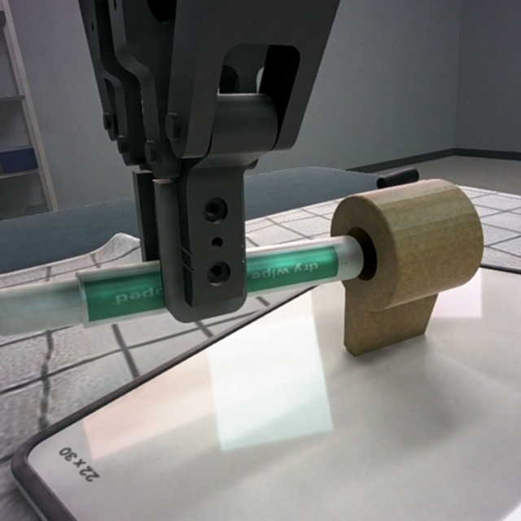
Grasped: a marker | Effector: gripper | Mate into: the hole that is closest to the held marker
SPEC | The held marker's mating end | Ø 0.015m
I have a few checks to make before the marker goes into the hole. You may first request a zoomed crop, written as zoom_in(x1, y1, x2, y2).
zoom_in(200, 130, 420, 350)
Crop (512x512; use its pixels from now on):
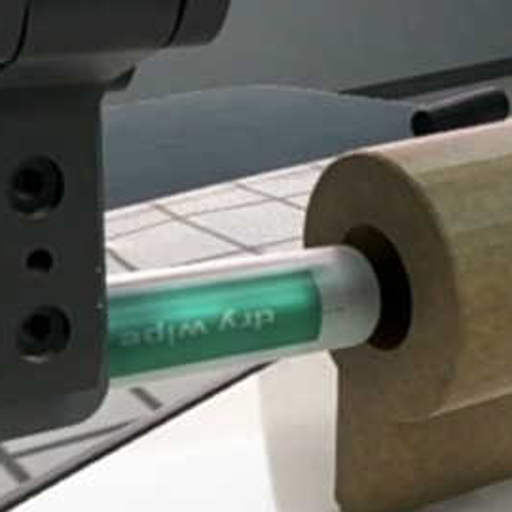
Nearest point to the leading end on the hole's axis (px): x=366, y=289
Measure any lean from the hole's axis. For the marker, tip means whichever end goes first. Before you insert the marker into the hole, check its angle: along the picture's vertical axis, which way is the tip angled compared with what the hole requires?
Down
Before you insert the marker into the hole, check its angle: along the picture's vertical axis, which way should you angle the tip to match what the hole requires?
Up
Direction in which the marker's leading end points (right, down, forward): [0.89, -0.13, 0.44]
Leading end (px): x=352, y=294
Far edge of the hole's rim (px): x=340, y=295
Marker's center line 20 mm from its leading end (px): x=237, y=312
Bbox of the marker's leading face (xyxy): [321, 244, 384, 344]
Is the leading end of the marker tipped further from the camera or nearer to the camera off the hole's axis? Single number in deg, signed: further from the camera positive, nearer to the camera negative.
7
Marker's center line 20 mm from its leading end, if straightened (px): x=232, y=323
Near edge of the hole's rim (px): x=409, y=278
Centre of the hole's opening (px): x=373, y=287
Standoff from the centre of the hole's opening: 1 mm
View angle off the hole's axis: 58°
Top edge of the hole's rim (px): x=356, y=224
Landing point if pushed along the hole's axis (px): x=359, y=292
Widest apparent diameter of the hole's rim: 130 px
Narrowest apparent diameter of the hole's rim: 70 px
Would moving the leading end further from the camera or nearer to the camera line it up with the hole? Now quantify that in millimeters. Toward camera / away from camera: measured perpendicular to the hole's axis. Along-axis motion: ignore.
4 mm nearer
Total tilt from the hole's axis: 8°
